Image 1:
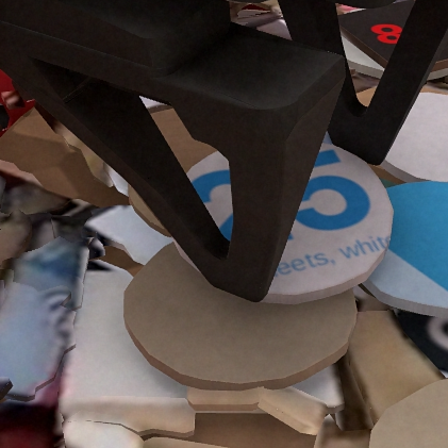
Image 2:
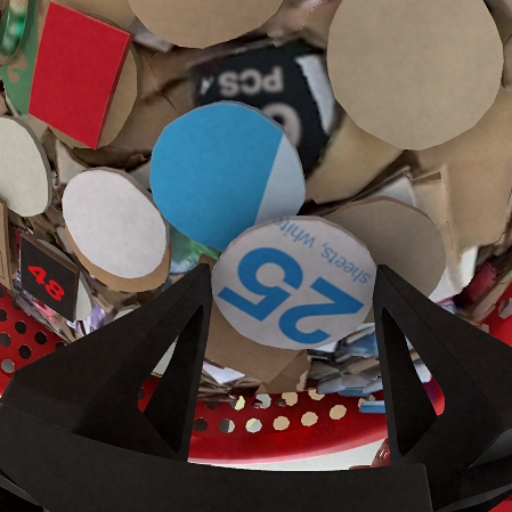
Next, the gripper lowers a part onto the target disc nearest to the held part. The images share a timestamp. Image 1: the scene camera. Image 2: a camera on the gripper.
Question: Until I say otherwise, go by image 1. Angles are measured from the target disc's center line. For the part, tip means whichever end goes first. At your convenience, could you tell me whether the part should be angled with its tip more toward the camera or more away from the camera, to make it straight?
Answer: Toward
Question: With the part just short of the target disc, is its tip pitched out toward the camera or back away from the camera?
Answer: Back away from the camera
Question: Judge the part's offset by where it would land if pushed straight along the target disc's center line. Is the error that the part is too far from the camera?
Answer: Yes
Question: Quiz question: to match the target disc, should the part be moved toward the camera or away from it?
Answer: Toward it
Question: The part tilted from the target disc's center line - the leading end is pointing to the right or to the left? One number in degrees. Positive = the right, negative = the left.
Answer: -2
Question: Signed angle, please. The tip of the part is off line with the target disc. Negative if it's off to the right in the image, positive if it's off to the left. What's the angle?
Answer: 2°
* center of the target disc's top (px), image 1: [244, 296]
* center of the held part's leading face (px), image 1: [286, 217]
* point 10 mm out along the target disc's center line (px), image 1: [243, 265]
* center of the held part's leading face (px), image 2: [294, 287]
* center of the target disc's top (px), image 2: [371, 272]
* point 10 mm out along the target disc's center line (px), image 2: [374, 290]
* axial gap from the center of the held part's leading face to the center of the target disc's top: 4 mm
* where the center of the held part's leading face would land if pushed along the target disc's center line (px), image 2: [295, 280]
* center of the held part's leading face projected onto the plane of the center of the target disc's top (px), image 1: [286, 229]
